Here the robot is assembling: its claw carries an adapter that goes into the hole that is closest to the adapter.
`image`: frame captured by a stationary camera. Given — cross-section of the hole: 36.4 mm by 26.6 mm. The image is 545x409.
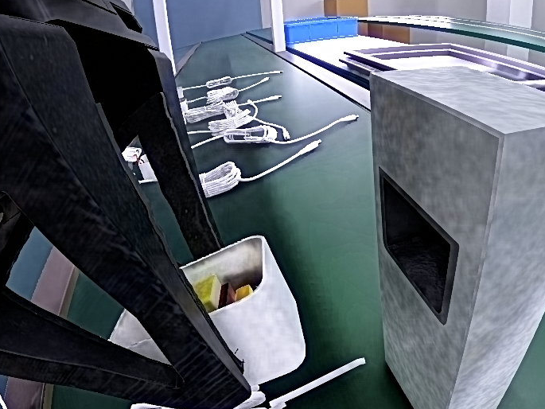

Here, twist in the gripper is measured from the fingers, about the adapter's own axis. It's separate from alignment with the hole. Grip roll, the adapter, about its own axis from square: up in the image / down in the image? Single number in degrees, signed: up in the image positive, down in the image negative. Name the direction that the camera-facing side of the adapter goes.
+3
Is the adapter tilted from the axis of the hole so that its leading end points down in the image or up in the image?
up
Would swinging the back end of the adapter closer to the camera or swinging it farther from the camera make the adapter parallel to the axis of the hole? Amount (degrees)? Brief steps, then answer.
Leading end at (286, 292)
50 mm back along its center line: (139, 352)
If it were straight, that would be at (120, 337)
The difference has a component of 11.3 px farther from the camera
At about 1.49 px/mm, that's 11.3 / 1.49 = 7.6 mm
Its back end leans asin(7.6 / 50) = 9° that way, so its leading end points closer to the camera
Answer: closer, 9°
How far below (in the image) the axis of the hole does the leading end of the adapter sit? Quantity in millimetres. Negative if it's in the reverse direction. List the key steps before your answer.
Leading end at (286, 292), hole at (411, 245)
Gap along the axis ≈ 37.1 mm
Pushed straight in, it lands at (412, 251)
Its miss has a component of 6.1 px down in the image
Scale that way ≈ 3.49 px/mm
Offset = 6.1 / 3.49 = 1.7 mm
Answer: +1.7
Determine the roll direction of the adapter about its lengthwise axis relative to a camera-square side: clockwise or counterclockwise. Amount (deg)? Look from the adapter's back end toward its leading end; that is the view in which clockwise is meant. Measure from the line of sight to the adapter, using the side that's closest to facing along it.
clockwise, 30°
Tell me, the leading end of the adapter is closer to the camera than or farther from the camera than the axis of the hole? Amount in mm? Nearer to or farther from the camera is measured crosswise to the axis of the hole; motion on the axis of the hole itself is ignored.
farther, 0.8 mm
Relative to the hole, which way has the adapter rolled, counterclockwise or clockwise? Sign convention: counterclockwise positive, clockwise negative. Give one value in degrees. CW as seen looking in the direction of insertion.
+14
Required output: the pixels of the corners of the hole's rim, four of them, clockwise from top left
(383, 176), (450, 245), (441, 318), (385, 245)
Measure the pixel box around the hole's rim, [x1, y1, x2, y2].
[383, 176, 450, 318]
